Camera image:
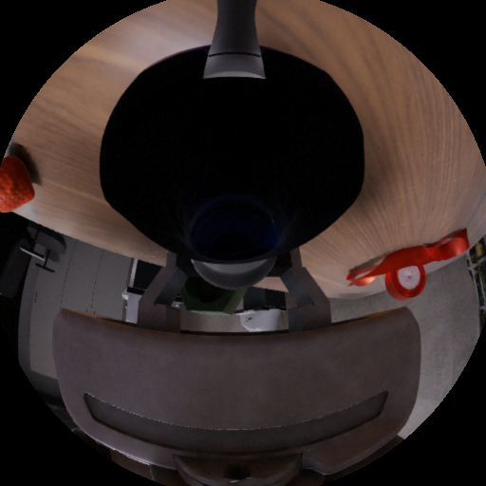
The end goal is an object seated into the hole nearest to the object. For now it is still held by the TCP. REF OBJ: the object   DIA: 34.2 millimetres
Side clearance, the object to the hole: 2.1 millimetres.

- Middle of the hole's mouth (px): (206, 279)
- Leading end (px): (233, 263)
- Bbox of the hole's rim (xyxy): [184, 257, 228, 302]
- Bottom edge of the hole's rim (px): (204, 302)
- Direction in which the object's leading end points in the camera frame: [-0.05, 0.24, 0.97]
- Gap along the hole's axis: 21.8 mm
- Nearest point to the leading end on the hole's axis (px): (196, 271)
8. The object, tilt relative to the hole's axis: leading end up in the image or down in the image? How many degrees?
13.4 degrees up
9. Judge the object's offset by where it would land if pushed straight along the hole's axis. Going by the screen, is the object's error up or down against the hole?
The error is up on the screen.
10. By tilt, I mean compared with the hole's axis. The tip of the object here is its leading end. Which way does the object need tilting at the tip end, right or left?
Right
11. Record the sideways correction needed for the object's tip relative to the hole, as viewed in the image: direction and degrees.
Right, 9.9°
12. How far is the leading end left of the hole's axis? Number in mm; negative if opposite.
-26.8
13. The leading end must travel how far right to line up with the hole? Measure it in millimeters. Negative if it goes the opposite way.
-26.8
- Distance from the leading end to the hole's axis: 27.3 mm
